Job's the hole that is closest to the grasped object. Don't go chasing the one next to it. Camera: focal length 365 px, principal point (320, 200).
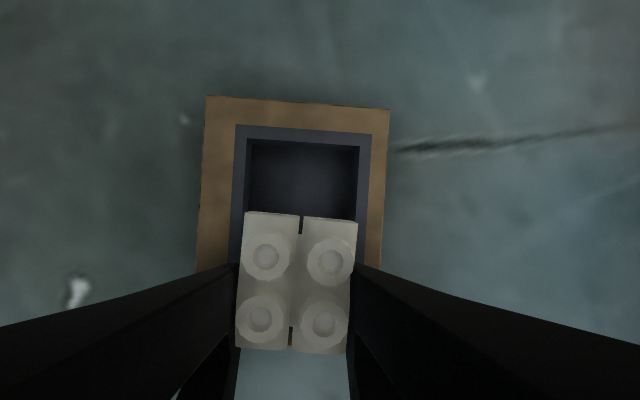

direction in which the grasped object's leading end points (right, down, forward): [-0.05, -0.01, 1.00]
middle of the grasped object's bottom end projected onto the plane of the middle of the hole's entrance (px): (296, 269)
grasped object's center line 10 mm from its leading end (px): (295, 284)

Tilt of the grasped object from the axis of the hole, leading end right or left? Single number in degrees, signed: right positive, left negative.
1

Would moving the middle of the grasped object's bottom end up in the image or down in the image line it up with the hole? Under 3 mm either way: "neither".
up

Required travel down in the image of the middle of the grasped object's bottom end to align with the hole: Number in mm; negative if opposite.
-13.8
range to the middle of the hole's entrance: 7.9 cm

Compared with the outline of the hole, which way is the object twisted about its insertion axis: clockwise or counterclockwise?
It's twisted clockwise.

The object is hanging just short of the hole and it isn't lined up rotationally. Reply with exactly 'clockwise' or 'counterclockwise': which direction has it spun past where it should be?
clockwise
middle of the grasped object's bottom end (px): (296, 272)

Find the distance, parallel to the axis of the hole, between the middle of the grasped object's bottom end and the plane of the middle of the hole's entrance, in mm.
Can't tell exactly from nearly end-on: about 0 to 8 mm. A side view would settle it.
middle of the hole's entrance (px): (300, 205)
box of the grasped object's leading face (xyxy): [240, 210, 350, 333]

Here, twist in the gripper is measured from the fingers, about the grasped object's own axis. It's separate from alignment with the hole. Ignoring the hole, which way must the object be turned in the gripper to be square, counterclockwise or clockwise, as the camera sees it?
It must be turned counterclockwise in the gripper.

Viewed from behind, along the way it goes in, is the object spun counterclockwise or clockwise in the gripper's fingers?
clockwise
